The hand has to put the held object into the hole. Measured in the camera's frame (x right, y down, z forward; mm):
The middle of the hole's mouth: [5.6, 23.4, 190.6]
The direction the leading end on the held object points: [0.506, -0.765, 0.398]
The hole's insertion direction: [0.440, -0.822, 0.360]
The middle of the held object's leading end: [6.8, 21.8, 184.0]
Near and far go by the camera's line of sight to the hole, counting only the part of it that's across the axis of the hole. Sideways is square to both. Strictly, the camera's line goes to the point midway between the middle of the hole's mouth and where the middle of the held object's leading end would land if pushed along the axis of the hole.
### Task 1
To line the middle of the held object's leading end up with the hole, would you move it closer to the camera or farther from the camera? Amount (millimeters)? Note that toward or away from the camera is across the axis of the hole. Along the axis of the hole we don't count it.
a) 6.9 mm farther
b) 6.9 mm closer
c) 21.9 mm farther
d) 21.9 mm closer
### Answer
a
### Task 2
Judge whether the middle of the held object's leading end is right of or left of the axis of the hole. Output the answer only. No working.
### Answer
Right
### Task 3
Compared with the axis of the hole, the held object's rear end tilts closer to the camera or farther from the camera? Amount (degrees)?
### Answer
3° closer
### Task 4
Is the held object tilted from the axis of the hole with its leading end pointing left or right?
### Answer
Right
